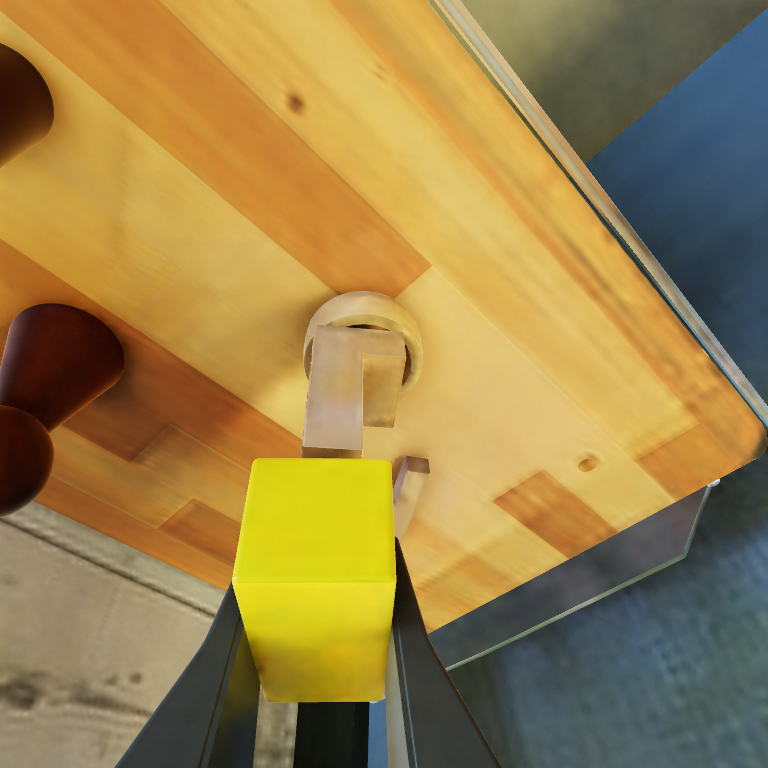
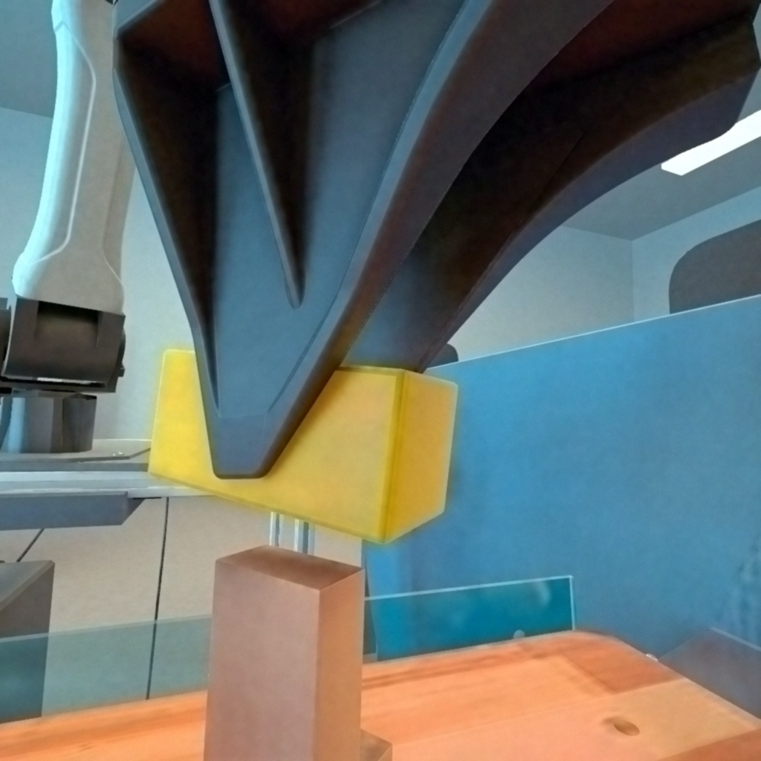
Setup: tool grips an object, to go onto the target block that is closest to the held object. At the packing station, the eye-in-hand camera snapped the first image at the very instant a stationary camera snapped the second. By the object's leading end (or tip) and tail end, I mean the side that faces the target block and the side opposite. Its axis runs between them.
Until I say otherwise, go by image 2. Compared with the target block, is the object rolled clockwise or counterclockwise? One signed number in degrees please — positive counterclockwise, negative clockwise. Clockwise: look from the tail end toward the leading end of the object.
4

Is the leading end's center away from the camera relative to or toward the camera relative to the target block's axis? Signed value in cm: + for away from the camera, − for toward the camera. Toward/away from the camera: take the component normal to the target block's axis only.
-0.03

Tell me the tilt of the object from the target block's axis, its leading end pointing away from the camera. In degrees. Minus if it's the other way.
4

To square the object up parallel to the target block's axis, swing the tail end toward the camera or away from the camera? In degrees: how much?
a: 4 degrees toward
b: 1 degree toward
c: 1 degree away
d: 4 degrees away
d
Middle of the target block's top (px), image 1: (329, 489)
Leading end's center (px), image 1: (326, 534)
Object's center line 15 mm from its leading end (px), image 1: (323, 592)
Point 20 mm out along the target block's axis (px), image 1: (326, 553)
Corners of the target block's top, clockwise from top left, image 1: (301, 447), (364, 450), (354, 527), (298, 525)
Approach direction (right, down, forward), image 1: [-0.03, -0.61, 0.79]
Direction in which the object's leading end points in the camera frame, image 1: [-0.02, -0.69, 0.72]
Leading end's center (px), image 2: (293, 494)
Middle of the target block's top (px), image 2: (290, 562)
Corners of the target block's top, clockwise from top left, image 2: (214, 558), (267, 543), (368, 566), (322, 589)
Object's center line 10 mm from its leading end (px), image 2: (299, 448)
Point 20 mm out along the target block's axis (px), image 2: (294, 468)
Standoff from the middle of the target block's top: 1.43 cm
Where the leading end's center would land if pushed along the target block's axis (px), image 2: (290, 563)
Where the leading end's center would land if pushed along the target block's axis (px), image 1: (328, 490)
